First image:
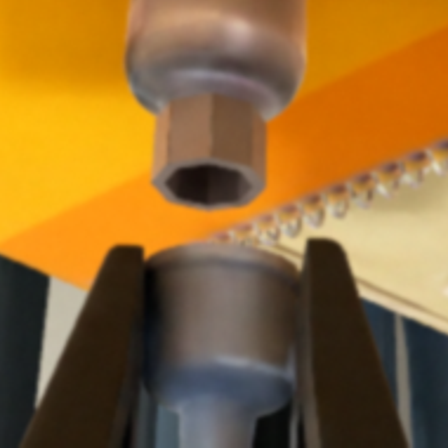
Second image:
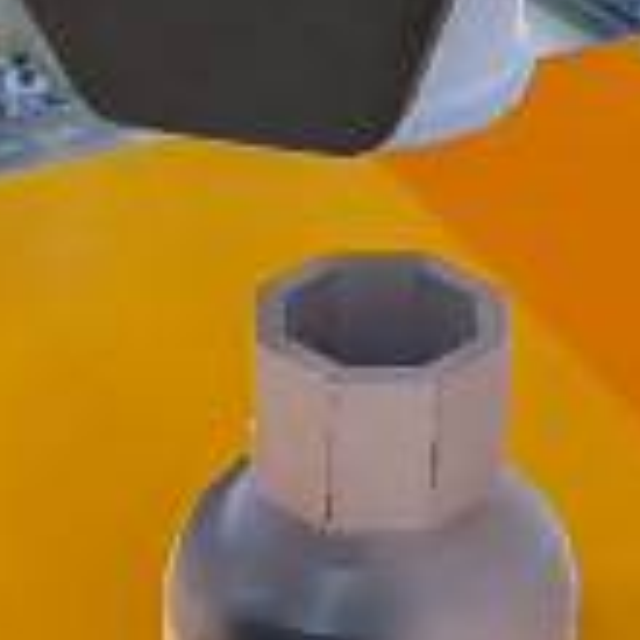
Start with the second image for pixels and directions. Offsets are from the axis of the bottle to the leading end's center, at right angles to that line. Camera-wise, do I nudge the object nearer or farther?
nearer
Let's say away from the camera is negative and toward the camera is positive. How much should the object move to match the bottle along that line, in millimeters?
+2.4 mm
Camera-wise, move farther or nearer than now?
Nearer
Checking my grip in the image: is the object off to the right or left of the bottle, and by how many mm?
Left, 2.0 mm
